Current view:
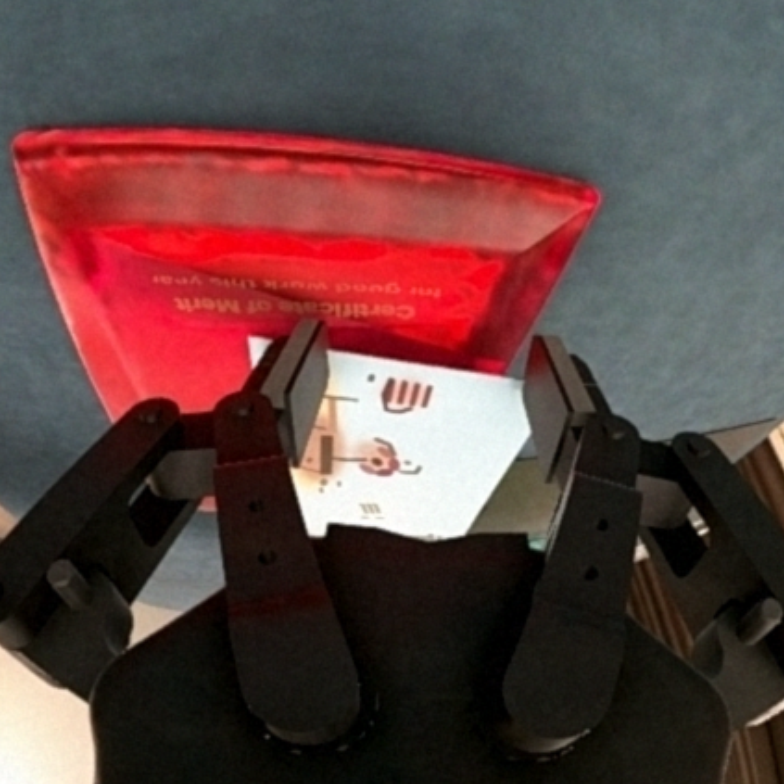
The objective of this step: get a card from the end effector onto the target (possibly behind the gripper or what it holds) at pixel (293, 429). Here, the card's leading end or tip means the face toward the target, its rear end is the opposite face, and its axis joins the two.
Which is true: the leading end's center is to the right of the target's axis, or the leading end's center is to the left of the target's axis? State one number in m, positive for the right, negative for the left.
0.0345
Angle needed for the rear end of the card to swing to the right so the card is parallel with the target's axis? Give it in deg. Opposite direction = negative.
12
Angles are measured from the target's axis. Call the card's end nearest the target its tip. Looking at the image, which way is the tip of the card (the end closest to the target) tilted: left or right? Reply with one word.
right
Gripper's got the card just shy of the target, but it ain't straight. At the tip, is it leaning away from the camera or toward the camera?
Away
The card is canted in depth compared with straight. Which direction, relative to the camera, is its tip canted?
Away from the camera
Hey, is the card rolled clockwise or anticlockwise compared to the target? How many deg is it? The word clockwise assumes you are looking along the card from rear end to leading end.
Anticlockwise, 4°
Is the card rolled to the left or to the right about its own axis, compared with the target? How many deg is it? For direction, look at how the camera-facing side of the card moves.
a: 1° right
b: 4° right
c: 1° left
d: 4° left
d
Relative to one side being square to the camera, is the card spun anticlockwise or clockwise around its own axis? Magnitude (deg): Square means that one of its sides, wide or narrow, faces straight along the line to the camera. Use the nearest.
Clockwise, 3°
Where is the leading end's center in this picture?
(386,455)
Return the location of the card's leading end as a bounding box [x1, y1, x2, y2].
[248, 335, 559, 521]
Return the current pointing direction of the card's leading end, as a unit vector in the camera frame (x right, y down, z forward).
[0.07, -0.66, 0.75]
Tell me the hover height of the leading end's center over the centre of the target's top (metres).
0.0146 m
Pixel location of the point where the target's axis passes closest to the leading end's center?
(293,463)
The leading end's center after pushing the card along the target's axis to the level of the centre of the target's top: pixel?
(381,421)
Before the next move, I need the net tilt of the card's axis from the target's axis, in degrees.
13°
